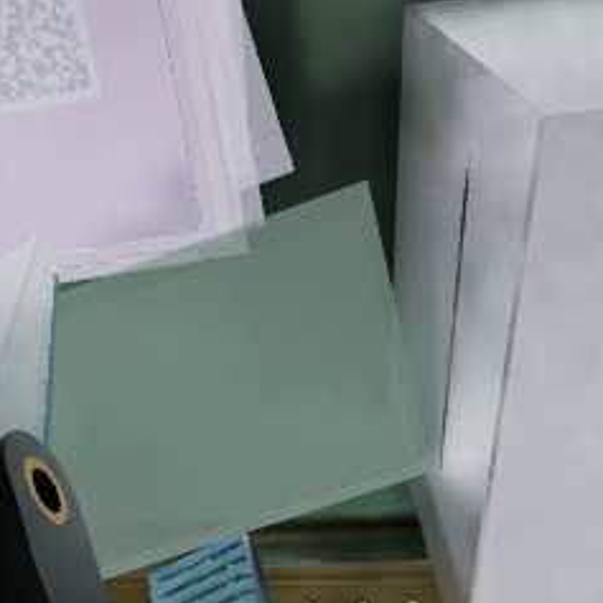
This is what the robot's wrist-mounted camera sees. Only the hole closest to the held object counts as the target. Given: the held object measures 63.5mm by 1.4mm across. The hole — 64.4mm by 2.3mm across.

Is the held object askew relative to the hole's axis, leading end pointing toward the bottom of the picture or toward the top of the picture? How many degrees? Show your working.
Leading end at (404, 343)
50 mm back along its center line: (148, 432)
If it were straight, that would be at (133, 364)
The difference has a component of 69.1 px toward the bottom of the picture
At about 5.32 px/mm, that's 69.1 / 5.32 = 13.0 mm
Its back end leans asin(13.0 / 50) = 15° that way, so its leading end points toward the top of the picture
Answer: Up, 15 degrees
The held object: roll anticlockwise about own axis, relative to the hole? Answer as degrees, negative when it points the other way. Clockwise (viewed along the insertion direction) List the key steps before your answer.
Across its leading end, its midline runs from (367, 179) to (432, 470)
Matched to the hole, that would run from (368, 180) to (431, 469)
So it's rolled about 1° anticlockwise
Answer: 1
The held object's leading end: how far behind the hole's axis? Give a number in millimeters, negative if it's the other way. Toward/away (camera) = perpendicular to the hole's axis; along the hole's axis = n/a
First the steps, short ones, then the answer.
Leading end at (404, 343), hole at (452, 340)
Gap along the axis ≈ 7.3 mm
Pushed straight in, it lands at (444, 340)
Its miss has a component of 7.2 px away from the viewer
Scale that way ≈ 1.33 px/mm
Offset = 7.2 / 1.33 = 5.4 mm
Answer: 5.4
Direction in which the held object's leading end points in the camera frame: [0.94, -0.33, -0.09]
